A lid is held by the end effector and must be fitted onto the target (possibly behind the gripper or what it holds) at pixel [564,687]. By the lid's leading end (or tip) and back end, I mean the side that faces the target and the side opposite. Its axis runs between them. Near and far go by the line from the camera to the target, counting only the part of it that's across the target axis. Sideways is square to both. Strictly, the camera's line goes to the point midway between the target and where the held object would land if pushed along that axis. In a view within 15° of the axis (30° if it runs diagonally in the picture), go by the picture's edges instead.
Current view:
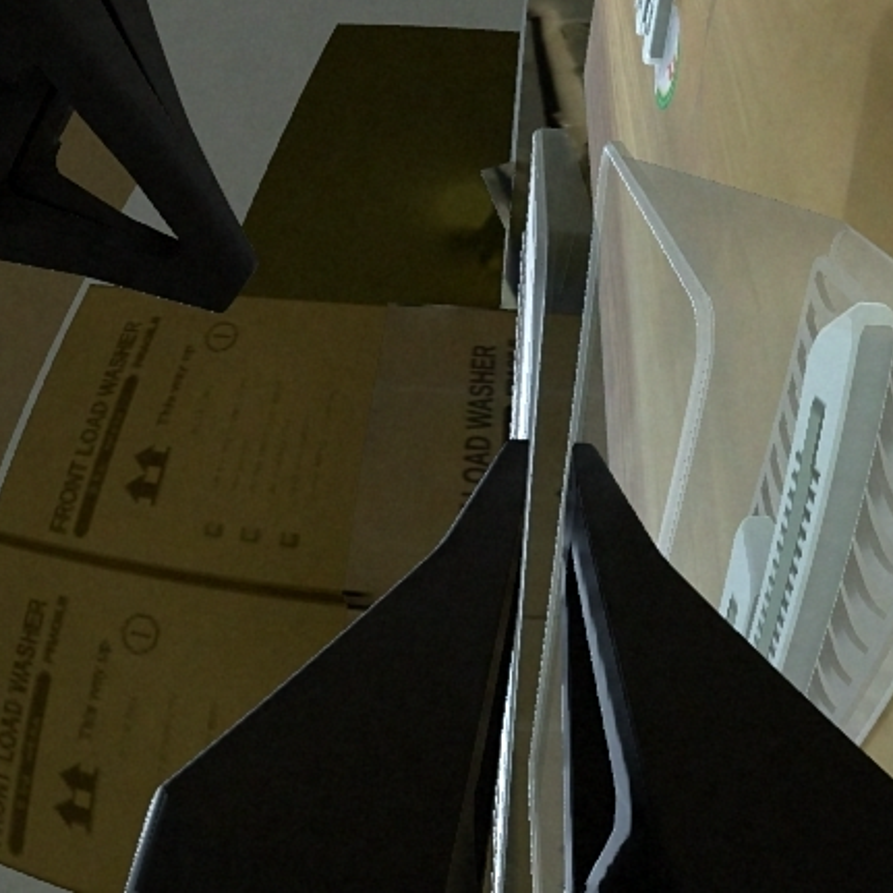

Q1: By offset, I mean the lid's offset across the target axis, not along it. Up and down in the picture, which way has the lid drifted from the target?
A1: Up
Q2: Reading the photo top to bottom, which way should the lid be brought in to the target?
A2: Toward the bottom
